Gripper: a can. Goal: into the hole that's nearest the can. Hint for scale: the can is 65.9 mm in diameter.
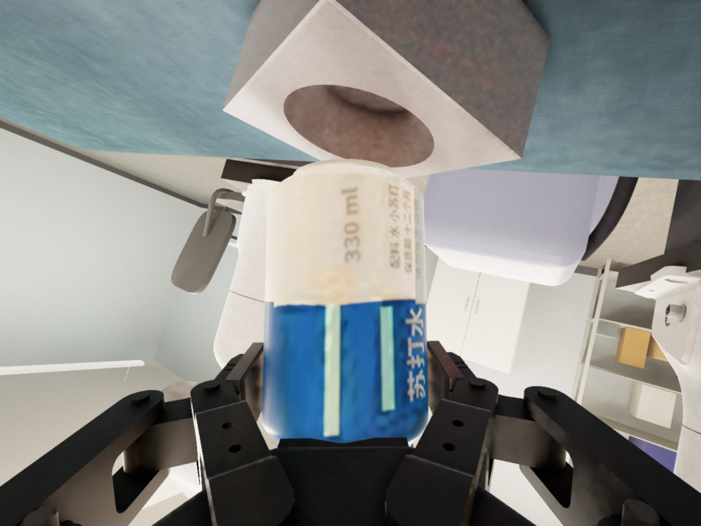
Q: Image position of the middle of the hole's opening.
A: [358, 134]

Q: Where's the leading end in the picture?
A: [345, 180]

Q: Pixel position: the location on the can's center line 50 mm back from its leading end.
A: [345, 295]

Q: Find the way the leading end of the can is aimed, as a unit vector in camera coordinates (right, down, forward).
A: [0.00, -0.99, 0.11]

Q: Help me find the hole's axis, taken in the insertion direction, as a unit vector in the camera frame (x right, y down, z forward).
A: [0.26, -0.96, 0.08]

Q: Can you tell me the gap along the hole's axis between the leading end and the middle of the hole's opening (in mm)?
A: 21.4 mm

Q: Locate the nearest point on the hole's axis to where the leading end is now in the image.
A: [345, 179]

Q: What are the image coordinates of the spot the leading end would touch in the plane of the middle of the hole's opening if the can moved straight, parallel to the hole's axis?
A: [358, 134]

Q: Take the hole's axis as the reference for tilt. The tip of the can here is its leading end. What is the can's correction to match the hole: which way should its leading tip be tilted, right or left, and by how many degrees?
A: Right, 15 degrees

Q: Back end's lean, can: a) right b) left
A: a

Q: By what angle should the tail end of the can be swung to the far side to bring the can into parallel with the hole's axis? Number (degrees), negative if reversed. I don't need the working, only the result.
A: 3
